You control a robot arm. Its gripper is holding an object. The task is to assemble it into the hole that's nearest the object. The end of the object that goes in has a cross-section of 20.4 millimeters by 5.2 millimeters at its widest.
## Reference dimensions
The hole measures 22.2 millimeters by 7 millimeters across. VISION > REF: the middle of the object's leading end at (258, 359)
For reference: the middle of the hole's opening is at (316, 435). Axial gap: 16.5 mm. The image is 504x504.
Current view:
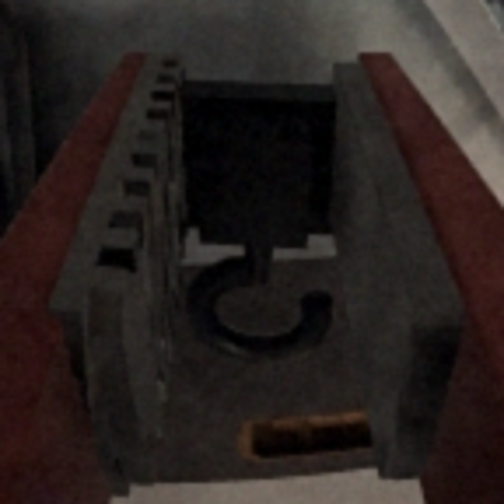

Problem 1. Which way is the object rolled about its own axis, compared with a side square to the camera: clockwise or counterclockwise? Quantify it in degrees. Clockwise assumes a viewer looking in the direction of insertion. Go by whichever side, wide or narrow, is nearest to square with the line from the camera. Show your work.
Across its leading end, its midline runs from (224, 357) to (293, 361)
Square to the camera, that would run from (224, 359) to (293, 359)
So it's rolled about 5° clockwise
=> 5° clockwise

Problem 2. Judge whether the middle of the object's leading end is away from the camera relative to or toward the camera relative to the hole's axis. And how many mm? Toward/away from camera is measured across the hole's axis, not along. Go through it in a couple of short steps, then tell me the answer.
Leading end at (258, 359), hole at (316, 435)
Gap along the axis ≈ 16.5 mm
Pushed straight in, it lands at (259, 419)
Its miss has a component of 13.8 px away from the camera
Scale that way ≈ 5.04 px/mm
Offset = 13.8 / 5.04 = 2.7 mm
=> 2.7 mm away

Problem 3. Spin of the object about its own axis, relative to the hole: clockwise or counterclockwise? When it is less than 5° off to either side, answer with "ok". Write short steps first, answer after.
Across its leading end, its midline runs from (224, 357) to (293, 361)
Matched to the hole, that would run from (224, 361) to (293, 357)
So it's rolled about 9° clockwise
=> Clockwise

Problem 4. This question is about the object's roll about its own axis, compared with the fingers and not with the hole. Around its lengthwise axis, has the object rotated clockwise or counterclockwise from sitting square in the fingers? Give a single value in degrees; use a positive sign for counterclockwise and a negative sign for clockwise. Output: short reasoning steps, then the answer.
Across its leading end, its midline runs from (224, 357) to (293, 361)
Square in the fingers, that would run from (224, 359) to (293, 358)
So it's rolled about 6° clockwise
=> -6

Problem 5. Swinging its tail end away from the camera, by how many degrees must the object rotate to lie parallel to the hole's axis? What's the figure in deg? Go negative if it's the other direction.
-2

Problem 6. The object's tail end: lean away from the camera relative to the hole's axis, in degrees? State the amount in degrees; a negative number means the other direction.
+2

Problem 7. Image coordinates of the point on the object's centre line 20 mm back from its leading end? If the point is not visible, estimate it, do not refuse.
(257, 259)

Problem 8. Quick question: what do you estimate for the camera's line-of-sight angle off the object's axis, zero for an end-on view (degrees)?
40

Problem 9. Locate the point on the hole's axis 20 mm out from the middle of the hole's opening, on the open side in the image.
(324, 362)

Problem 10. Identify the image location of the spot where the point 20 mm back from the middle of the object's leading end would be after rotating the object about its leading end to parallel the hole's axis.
(258, 262)
